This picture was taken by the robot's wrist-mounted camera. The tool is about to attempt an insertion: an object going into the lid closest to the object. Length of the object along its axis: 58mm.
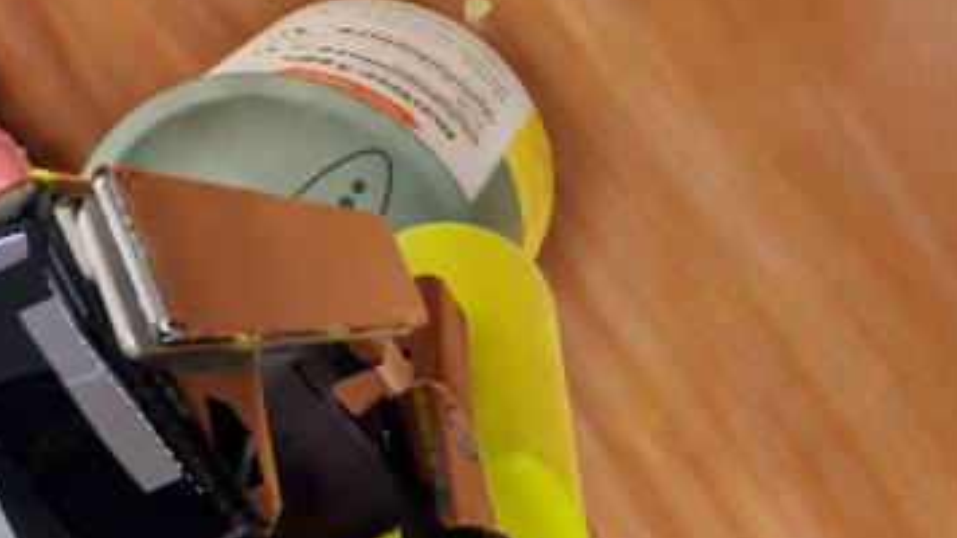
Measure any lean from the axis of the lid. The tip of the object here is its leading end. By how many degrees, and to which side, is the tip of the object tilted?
13.6° to the left
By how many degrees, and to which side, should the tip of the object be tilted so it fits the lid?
13.6° to the right
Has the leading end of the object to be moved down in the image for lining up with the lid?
yes
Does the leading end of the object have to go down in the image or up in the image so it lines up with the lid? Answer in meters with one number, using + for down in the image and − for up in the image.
0.0026
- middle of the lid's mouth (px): [276, 292]
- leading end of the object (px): [447, 320]
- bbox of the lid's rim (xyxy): [85, 97, 472, 471]
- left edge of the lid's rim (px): [85, 280]
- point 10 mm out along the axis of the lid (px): [253, 319]
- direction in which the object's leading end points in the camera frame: [-0.08, -0.42, 0.90]
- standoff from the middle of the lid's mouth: 0.0118 m
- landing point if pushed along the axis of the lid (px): [466, 288]
